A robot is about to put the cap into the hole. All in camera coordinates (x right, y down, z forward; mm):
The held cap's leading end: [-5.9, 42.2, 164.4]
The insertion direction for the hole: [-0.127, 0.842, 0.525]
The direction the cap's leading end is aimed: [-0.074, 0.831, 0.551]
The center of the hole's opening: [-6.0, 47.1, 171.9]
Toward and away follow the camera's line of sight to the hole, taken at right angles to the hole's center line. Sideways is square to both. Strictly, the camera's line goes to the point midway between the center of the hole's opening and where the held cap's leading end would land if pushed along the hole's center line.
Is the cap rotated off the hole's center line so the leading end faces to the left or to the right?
right
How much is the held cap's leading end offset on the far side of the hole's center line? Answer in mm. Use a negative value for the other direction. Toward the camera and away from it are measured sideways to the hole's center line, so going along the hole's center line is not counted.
-3.8
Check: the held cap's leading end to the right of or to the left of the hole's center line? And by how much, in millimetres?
left, 0.6 mm
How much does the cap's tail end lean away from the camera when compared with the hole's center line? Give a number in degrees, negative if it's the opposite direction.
-2
